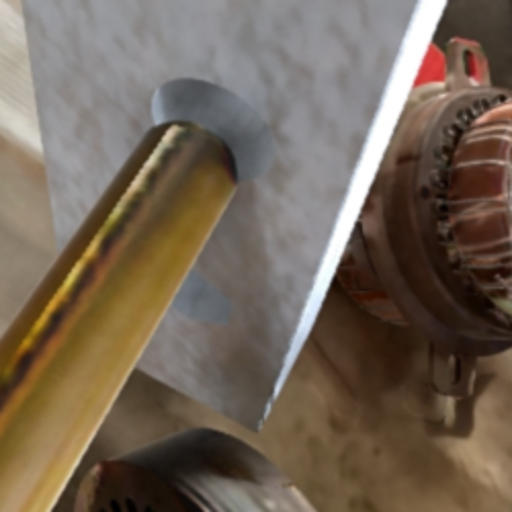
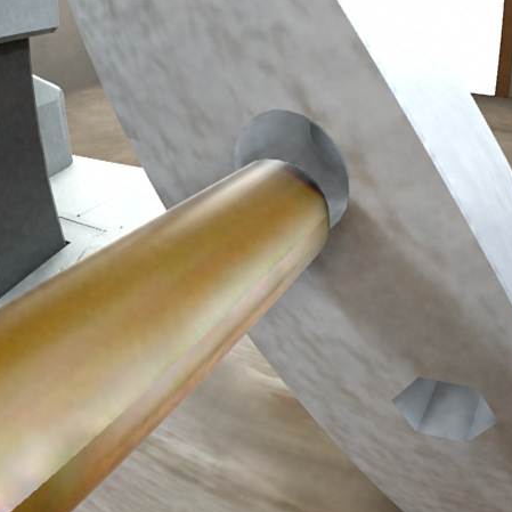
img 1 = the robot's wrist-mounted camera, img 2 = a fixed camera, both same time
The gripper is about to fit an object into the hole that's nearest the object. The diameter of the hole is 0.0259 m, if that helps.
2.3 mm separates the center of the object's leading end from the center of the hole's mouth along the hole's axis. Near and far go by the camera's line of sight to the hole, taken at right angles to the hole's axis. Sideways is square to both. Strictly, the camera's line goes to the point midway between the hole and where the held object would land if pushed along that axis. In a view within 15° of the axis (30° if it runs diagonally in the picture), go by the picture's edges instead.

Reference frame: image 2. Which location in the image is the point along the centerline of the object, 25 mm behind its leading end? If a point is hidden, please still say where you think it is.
(200, 272)

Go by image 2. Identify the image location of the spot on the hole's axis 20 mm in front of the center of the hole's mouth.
(219, 220)

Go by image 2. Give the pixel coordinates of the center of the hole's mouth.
(287, 175)

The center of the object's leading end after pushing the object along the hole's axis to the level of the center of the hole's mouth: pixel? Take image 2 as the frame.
(295, 200)

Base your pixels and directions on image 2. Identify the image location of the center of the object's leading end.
(288, 204)

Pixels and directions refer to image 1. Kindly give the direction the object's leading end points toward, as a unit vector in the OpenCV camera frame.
[0.53, -0.72, 0.44]

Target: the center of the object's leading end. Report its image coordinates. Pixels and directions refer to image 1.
(196, 152)

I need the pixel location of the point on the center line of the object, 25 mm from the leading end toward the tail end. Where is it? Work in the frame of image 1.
(132, 246)

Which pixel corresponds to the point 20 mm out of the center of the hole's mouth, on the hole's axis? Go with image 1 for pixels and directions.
(160, 206)

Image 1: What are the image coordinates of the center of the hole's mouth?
(210, 131)

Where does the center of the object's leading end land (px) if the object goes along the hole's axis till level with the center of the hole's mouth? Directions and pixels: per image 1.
(201, 144)

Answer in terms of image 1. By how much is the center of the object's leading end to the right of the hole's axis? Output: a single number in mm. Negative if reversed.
0
